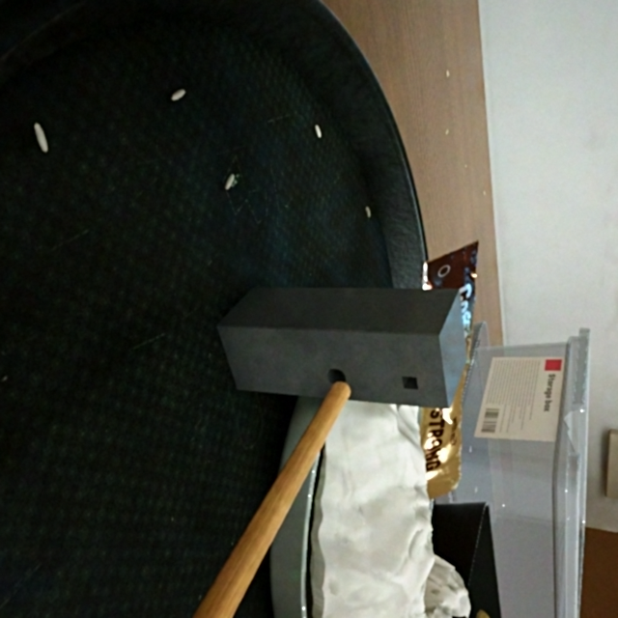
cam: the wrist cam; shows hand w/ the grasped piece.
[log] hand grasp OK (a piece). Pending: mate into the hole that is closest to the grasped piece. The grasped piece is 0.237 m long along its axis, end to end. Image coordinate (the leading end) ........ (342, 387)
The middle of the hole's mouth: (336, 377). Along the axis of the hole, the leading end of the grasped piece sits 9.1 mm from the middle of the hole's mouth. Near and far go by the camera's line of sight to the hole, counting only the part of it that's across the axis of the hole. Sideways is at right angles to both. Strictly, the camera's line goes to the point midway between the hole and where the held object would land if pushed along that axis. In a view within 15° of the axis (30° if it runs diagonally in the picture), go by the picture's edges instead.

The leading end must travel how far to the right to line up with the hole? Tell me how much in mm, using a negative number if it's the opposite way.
-3.2
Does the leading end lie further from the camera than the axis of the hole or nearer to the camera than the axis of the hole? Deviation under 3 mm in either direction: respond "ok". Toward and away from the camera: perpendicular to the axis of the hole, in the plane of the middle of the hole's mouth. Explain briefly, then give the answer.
Leading end at (342, 387), hole at (336, 377)
Gap along the axis ≈ 9.1 mm
Pushed straight in, it lands at (353, 368)
Its miss has a component of 16.0 px nearer to the camera
Scale that way ≈ 2.41 px/mm
Offset = 16.0 / 2.41 = 6.6 mm
Final answer: Nearer
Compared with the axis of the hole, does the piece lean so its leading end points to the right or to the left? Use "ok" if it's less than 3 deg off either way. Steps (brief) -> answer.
Leading end at (342, 387)
50 mm back along its center line: (265, 522)
If it were straight, that would be at (264, 521)
The difference has a component of 2.1 px to the right
At about 4.46 px/mm, that's 2.1 / 4.46 = 0.5 mm
Its rear end leans asin(0.5 / 50) = 1° that way, so its leading end points to the left
Final answer: ok
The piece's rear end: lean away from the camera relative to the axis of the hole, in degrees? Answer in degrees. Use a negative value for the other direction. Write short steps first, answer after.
Leading end at (342, 387)
50 mm back along its center line: (265, 522)
If it were straight, that would be at (264, 521)
The difference has a component of 0.5 px further from the camera
At about 2.46 px/mm, that's 0.5 / 2.46 = 0.2 mm
Its rear end leans asin(0.2 / 50) = 0° that way
Final answer: 0
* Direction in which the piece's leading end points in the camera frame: [0.39, -0.51, 0.76]
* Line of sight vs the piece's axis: 45 deg
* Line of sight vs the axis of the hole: 44 deg
